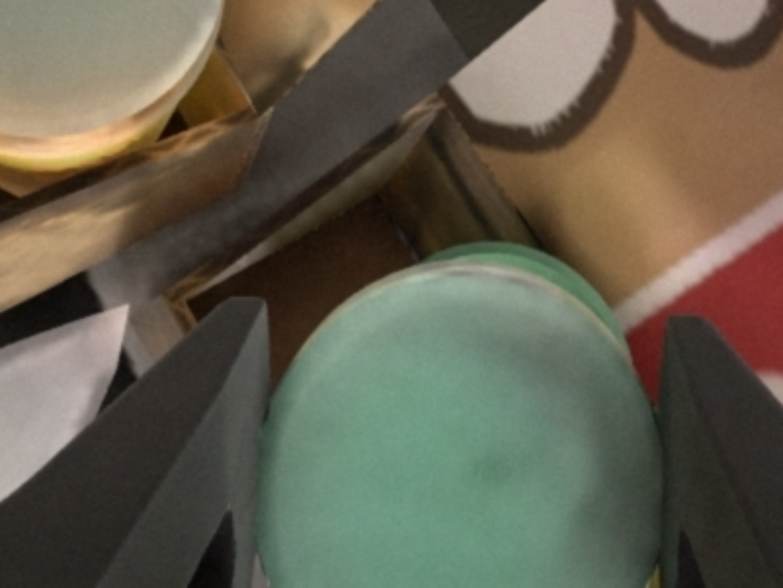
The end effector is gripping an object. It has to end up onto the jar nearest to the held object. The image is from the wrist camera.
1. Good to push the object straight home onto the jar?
Not yet. Swing the object's tail end 13° right and 17° up in the image, pivoting on its leading end. Shift the object 4.7 mm right and 5.9 mm up in the image. Then guide it straight on.

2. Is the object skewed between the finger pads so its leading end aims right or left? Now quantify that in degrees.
0°
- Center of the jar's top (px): (496,392)
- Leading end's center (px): (461,460)
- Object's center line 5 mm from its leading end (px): (460,477)
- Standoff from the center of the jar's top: 7.5 mm
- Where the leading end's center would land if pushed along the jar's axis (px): (441,466)
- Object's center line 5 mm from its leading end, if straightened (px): (476,456)
